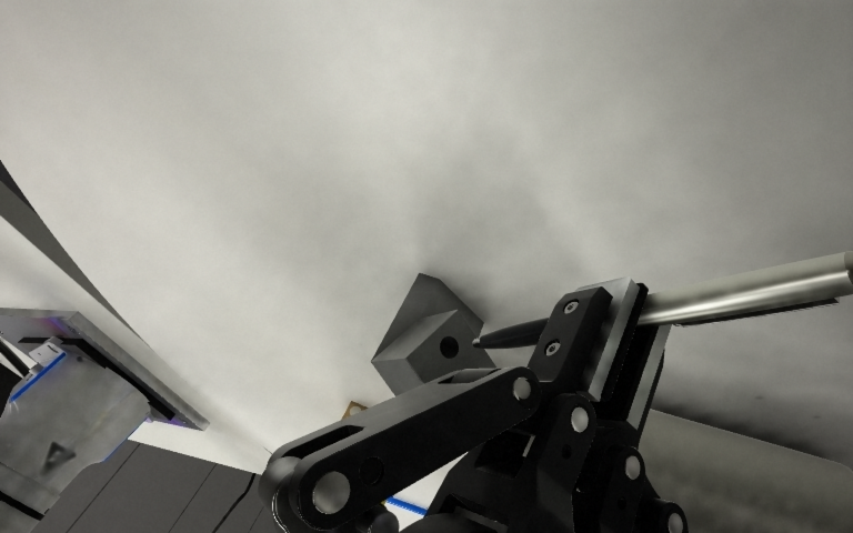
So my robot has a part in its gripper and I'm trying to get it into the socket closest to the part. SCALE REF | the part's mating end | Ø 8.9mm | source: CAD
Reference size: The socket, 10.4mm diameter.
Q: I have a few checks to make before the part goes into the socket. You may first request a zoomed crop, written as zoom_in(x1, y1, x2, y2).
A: zoom_in(400, 270, 530, 400)
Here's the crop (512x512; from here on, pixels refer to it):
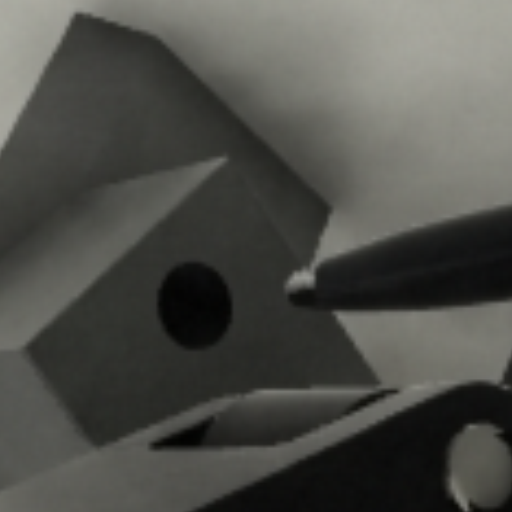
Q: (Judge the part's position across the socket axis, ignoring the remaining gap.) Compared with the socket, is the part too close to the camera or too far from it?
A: Too close
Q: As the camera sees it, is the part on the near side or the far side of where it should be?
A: the near side
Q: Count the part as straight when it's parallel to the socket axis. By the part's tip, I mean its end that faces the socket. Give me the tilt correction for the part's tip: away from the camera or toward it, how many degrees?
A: Away from the camera, 3°
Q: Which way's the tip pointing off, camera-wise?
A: Toward the camera.
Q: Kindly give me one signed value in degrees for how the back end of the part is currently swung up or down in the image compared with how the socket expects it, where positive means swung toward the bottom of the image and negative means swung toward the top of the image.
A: -2°
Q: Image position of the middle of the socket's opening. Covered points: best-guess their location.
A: (195, 305)
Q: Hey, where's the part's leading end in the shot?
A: (296, 291)
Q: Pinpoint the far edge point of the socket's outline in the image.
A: (231, 301)
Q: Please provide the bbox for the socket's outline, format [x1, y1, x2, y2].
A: [157, 261, 231, 350]
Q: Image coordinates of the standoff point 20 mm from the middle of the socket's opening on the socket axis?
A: (294, 293)
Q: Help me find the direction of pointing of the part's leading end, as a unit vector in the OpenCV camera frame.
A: [-0.53, 0.25, 0.81]
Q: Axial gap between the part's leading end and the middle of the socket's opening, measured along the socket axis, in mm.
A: 22.8 mm
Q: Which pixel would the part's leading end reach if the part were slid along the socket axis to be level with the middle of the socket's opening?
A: (182, 306)
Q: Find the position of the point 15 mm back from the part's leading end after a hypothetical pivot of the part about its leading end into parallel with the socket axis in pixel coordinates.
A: (384, 281)
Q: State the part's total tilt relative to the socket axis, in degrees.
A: 3
